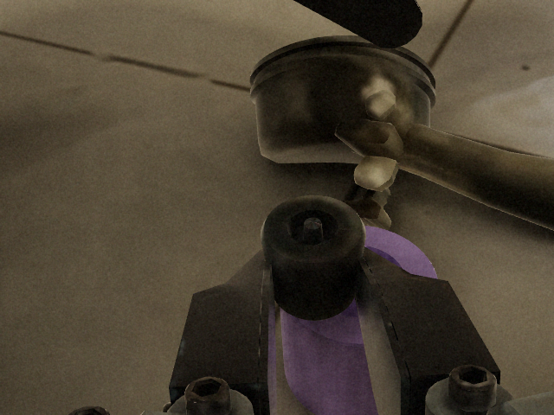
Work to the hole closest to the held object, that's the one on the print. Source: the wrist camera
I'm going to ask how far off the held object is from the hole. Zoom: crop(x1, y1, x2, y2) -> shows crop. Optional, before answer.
crop(120, 105, 430, 415)
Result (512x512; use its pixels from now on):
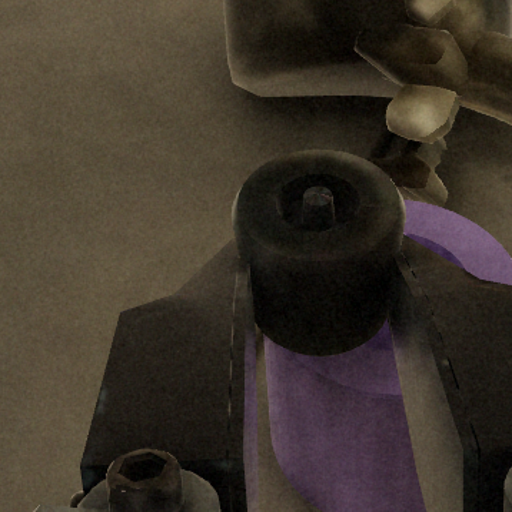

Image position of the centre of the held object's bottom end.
(319, 307)

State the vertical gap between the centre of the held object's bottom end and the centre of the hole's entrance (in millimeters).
13.4

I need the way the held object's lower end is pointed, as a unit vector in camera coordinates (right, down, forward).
[0.05, 0.75, 0.66]

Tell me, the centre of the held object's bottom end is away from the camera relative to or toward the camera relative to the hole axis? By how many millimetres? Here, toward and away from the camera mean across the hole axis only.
15.7 mm toward

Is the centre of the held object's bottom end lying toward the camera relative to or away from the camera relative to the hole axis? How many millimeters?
15.7 mm toward

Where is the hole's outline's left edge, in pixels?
(313, 285)

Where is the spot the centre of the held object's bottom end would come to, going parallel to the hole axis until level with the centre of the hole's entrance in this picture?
(320, 371)

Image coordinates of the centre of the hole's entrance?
(392, 287)
